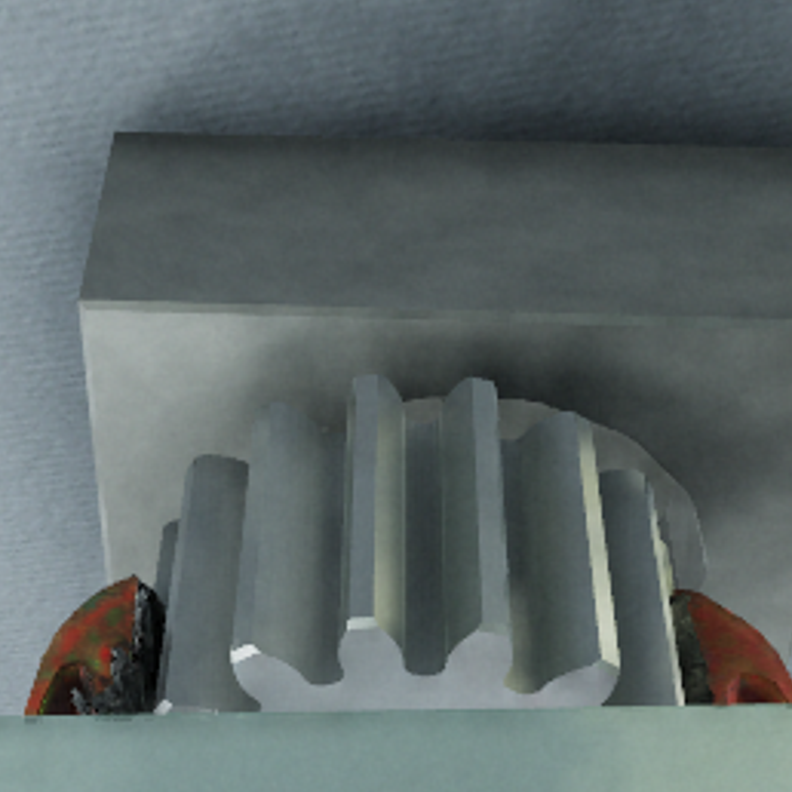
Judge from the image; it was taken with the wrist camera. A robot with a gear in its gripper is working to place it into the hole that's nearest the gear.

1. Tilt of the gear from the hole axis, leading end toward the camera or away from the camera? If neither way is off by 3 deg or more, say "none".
none

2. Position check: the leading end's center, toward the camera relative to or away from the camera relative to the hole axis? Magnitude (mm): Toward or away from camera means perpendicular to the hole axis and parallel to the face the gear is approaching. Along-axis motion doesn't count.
toward, 12.1 mm

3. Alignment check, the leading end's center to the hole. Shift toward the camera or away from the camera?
away
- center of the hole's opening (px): [460, 576]
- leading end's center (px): [411, 554]
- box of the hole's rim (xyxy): [219, 398, 705, 724]
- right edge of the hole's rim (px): [706, 571]
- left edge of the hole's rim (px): [220, 580]
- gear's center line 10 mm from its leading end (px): [412, 645]
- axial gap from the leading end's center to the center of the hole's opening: 8.3 mm
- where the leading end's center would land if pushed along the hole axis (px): [411, 484]
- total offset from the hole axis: 12.8 mm
